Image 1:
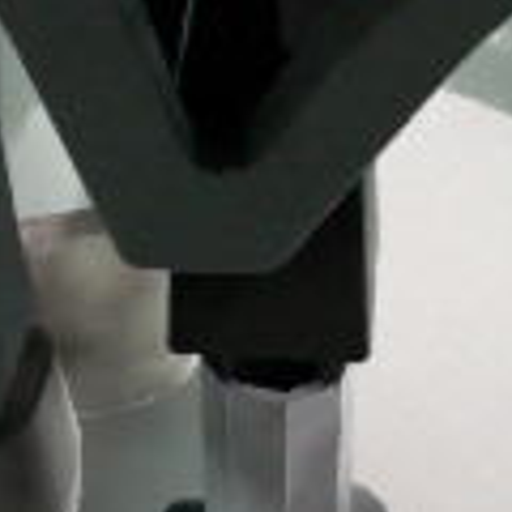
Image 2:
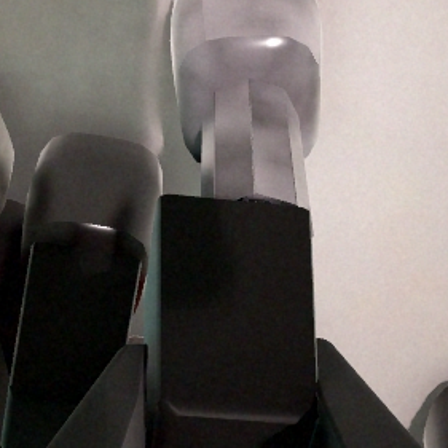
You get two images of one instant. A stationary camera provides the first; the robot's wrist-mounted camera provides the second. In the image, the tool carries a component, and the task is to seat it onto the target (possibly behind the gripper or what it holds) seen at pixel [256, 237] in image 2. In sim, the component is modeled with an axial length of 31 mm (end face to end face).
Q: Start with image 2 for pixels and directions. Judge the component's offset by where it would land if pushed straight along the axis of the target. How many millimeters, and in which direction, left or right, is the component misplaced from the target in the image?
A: 4.2 mm, left

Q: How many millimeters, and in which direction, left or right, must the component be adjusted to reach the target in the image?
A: 4.2 mm, right

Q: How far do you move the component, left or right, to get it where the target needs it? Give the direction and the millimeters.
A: 4.2 mm right

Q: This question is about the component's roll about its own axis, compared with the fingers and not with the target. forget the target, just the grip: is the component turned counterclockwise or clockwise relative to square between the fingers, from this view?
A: clockwise

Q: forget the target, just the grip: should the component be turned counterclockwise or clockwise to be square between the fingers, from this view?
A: counterclockwise

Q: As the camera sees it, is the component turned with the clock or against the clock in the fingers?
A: with
